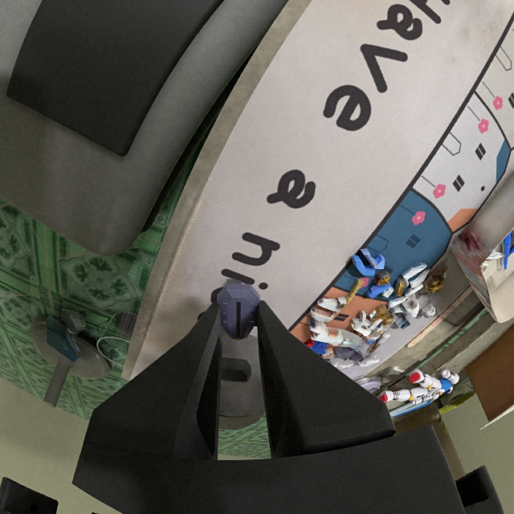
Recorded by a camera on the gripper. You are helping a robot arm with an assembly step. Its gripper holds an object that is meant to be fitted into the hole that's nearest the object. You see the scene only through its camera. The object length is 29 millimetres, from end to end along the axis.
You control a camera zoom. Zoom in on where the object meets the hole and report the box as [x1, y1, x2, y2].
[140, 260, 320, 440]
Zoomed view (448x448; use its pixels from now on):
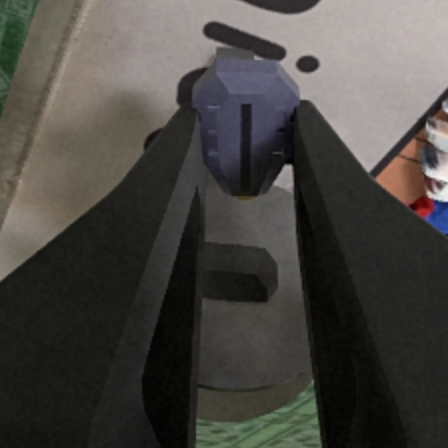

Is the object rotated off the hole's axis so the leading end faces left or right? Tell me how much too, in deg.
Right, 9.9°

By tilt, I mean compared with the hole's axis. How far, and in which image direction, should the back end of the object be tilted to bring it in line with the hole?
9.9° to the right

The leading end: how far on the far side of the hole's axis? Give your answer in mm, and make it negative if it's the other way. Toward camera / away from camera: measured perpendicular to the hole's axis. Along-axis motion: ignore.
-2.1

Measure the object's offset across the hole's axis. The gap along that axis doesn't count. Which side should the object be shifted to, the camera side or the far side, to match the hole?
The far side, 2.1 mm.

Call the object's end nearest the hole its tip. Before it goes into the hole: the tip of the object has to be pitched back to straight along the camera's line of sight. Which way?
Away from the lens
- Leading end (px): (245, 191)
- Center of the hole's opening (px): (229, 271)
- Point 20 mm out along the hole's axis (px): (242, 226)
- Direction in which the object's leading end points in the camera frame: [-0.05, 0.89, 0.45]
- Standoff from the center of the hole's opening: 34.6 mm
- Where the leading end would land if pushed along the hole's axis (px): (222, 278)
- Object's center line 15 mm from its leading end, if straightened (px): (258, 141)
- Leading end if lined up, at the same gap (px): (253, 184)
